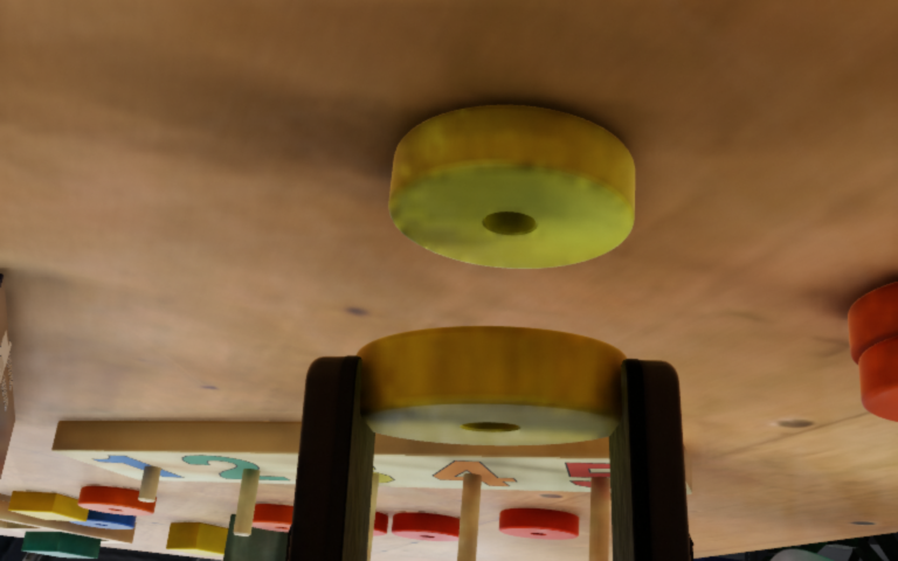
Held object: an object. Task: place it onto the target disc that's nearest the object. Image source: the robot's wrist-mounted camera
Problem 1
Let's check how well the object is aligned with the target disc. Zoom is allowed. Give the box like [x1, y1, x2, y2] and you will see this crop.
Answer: [250, 100, 680, 530]
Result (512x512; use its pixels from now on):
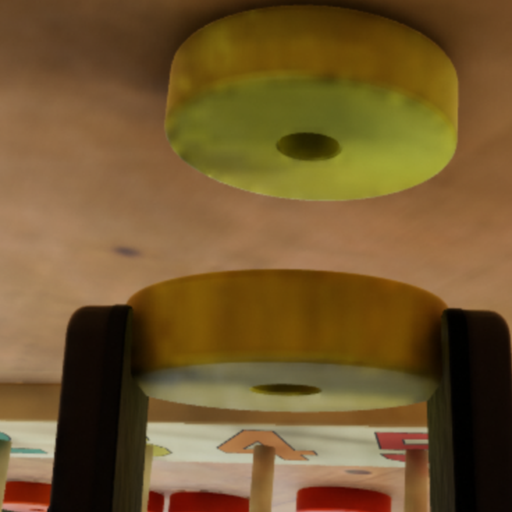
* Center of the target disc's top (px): [308, 147]
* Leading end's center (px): [286, 307]
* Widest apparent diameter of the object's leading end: 325 px
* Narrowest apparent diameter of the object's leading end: 73 px
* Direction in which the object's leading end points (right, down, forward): [0.03, -0.95, 0.30]
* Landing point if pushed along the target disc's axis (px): [298, 134]
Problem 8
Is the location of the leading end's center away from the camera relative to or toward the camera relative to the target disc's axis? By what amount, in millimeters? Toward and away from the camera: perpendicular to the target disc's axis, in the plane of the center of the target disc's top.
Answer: Toward, 3.4 mm
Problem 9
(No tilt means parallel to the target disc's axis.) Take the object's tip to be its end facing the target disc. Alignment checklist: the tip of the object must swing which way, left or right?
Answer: right
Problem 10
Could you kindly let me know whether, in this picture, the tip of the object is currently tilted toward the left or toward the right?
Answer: The tip is tilted toward the left.
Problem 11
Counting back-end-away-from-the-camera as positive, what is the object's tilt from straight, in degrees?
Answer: 4 degrees
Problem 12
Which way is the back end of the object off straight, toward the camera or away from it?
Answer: Away from the camera, by 4°.
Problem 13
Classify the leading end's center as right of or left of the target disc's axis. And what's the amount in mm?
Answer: Left, 1.3 mm
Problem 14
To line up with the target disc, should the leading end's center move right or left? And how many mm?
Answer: Right, 1.3 mm
